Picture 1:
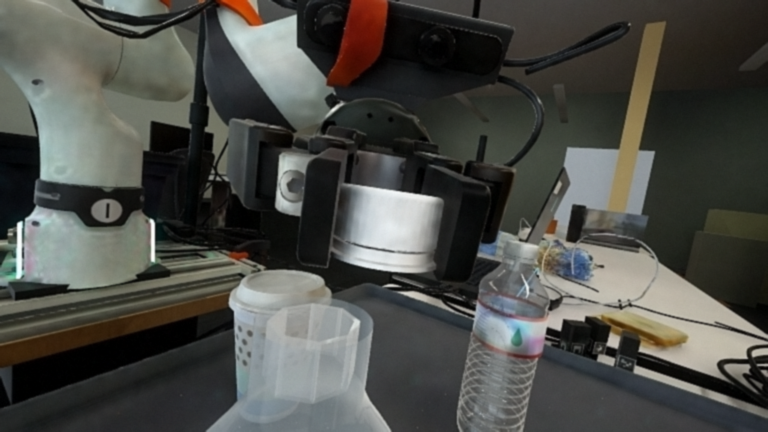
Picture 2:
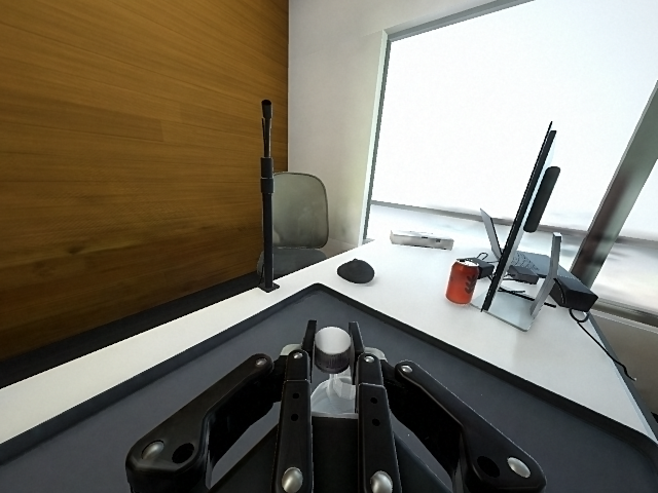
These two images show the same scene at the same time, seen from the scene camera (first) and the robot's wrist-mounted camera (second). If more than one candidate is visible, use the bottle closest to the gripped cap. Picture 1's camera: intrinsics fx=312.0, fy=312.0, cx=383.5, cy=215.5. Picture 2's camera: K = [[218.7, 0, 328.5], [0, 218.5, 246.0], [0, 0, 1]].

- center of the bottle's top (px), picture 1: (315,321)
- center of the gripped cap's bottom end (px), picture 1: (381,257)
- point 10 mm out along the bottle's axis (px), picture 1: (320,280)
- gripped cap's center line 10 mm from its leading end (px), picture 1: (387,217)
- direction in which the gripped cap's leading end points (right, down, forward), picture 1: [-0.15, 0.98, 0.09]
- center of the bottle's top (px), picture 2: (348,373)
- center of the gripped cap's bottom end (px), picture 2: (331,357)
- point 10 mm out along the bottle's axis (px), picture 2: (349,362)
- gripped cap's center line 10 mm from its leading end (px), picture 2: (332,346)
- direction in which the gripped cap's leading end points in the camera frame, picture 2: [-0.05, 0.94, 0.34]
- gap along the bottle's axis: 16.4 mm
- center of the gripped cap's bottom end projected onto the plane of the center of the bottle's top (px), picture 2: (329,375)
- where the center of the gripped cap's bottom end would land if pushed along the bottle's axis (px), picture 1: (373,321)

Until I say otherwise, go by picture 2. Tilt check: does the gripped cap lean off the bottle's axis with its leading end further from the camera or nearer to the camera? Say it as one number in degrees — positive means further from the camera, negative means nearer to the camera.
+1

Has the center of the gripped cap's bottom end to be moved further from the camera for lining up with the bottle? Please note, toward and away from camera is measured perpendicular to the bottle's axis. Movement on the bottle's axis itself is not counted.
yes

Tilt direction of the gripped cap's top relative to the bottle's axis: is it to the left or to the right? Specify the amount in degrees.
1° left

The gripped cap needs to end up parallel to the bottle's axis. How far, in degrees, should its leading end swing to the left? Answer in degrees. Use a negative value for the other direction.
+1

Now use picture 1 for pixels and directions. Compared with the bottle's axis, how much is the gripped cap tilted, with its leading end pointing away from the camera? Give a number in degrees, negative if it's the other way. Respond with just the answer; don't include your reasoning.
-1
